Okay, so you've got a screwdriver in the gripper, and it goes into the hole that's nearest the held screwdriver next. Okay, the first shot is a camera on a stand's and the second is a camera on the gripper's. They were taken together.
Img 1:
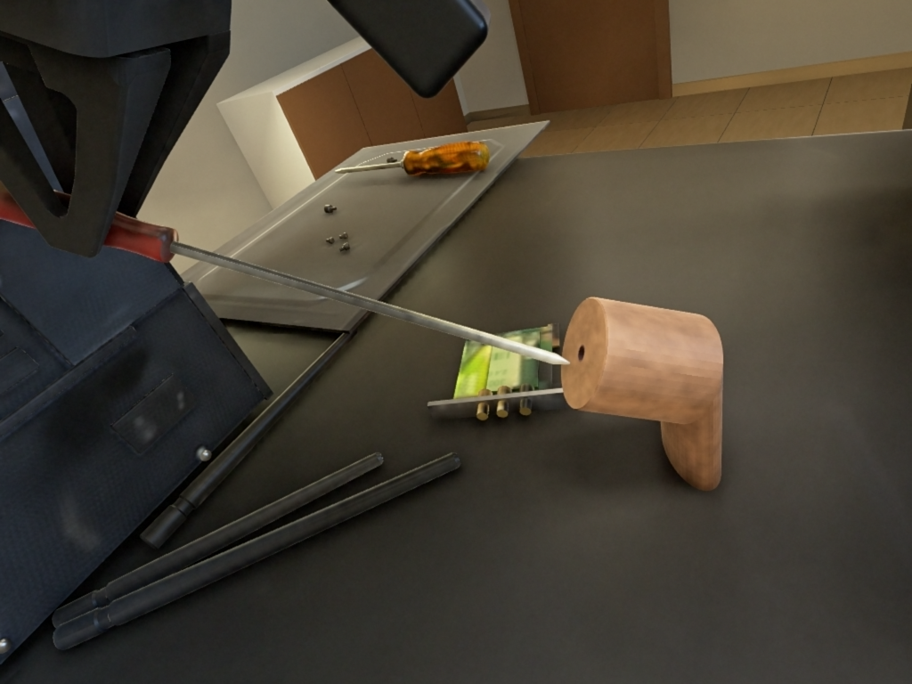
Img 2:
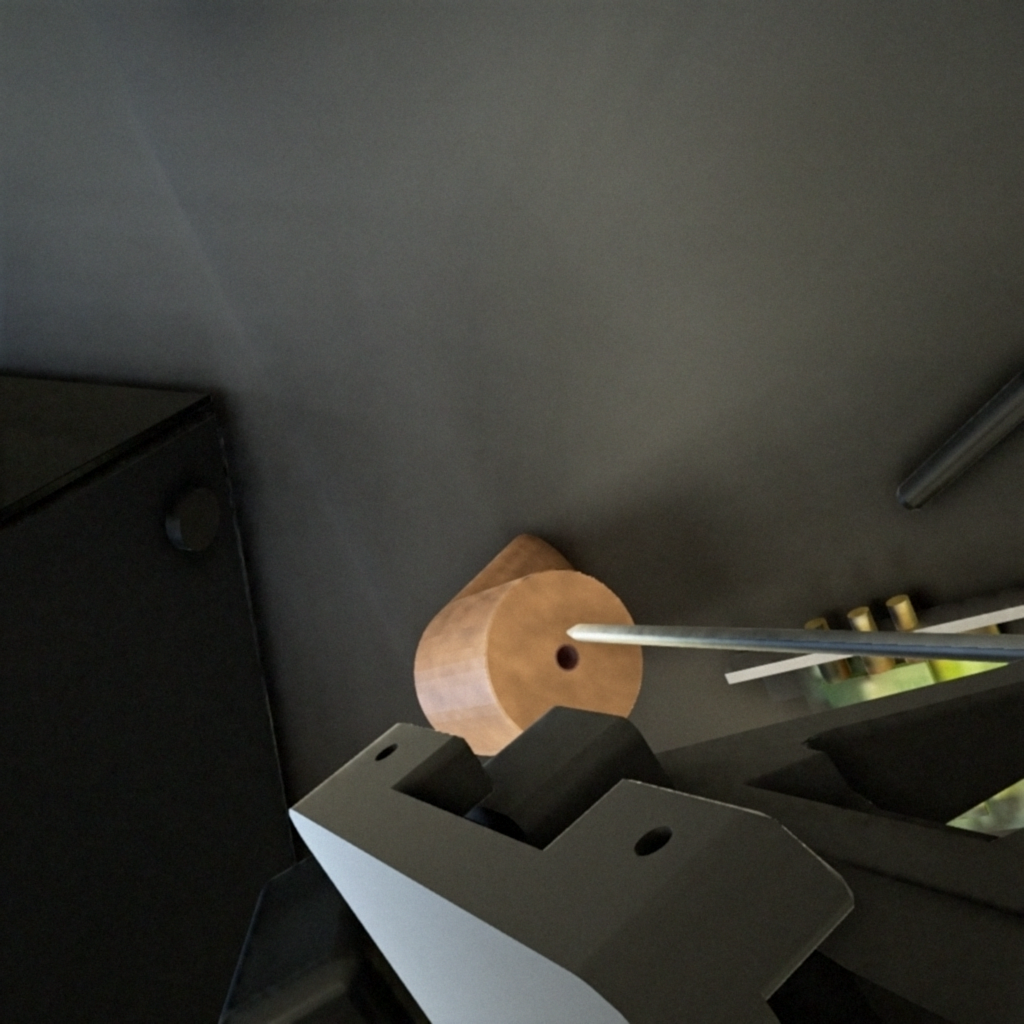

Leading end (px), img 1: (569, 363)
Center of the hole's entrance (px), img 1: (581, 353)
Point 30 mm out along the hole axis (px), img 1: (505, 341)
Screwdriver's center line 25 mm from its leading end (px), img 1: (506, 344)
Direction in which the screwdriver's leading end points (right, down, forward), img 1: [0.95, 0.28, 0.11]
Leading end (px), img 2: (568, 632)
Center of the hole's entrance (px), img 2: (567, 657)
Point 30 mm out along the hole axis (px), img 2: (633, 643)
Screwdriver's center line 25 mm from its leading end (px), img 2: (622, 634)
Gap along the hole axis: 5.6 mm
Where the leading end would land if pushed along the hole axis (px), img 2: (556, 635)
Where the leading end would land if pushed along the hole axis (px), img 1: (583, 365)

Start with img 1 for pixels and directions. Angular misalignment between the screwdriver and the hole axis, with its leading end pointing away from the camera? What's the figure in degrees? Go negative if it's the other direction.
-1.2

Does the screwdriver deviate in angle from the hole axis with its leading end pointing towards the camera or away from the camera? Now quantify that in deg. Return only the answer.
1.2° towards

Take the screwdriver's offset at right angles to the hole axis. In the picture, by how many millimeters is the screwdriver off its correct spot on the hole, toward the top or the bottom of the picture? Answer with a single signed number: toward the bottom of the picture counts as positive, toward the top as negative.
+4.4 mm

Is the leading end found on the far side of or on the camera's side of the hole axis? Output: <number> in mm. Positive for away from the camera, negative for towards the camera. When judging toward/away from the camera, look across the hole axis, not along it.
-4.0

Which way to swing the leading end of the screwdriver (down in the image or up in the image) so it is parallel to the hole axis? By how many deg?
8.0° up

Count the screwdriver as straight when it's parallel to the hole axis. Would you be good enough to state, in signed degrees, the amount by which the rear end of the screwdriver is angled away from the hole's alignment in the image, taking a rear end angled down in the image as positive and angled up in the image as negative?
-8.0°
